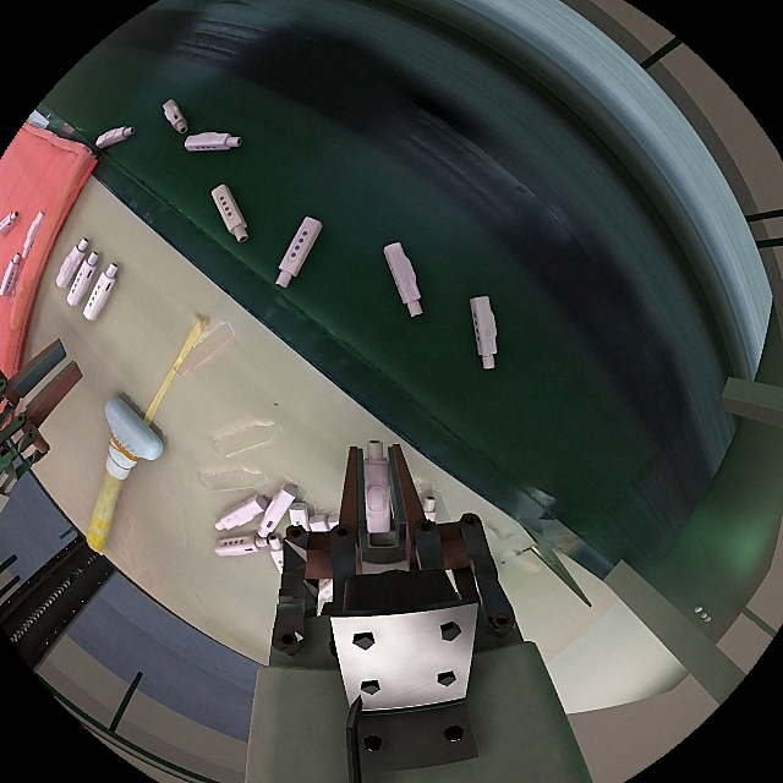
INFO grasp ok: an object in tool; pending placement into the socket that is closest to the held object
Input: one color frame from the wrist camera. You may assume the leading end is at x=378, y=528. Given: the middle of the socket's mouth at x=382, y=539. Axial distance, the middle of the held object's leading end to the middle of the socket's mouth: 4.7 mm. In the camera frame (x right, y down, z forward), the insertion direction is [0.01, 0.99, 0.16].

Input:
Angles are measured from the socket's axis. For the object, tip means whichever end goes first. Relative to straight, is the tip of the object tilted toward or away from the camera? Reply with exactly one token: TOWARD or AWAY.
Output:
TOWARD
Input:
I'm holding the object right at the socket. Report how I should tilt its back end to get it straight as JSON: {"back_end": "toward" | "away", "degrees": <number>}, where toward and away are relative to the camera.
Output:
{"back_end": "toward", "degrees": 2}
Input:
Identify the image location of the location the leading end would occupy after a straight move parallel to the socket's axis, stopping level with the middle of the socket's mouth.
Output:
x=379, y=534
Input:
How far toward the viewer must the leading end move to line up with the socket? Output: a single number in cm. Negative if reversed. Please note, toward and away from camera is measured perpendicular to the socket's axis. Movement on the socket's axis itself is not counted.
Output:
0.6
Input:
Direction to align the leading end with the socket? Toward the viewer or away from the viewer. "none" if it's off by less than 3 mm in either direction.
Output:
Toward
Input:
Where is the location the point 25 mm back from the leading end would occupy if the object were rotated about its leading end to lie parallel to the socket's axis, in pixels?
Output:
x=377, y=493
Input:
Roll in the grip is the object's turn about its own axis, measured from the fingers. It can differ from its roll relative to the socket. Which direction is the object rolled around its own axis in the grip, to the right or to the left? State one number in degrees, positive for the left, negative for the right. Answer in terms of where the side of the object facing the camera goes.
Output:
3
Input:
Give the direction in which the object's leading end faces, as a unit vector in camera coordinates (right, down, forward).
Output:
[0.03, 0.99, 0.12]
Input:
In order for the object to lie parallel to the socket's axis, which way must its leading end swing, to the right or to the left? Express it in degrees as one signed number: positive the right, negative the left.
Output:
-1
